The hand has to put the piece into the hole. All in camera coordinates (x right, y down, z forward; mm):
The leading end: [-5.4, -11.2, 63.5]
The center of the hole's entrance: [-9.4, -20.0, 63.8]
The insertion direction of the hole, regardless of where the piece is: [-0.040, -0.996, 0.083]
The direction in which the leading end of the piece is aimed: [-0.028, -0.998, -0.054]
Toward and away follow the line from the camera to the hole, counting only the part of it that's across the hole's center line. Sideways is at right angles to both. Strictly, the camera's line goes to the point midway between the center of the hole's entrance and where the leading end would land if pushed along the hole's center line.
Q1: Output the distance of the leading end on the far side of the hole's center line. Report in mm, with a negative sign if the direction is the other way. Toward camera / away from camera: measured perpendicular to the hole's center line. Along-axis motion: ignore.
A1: 0.1
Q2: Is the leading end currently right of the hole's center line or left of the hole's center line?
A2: right
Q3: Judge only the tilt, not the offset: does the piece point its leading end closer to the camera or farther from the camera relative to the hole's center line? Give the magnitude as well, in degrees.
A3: 8° closer
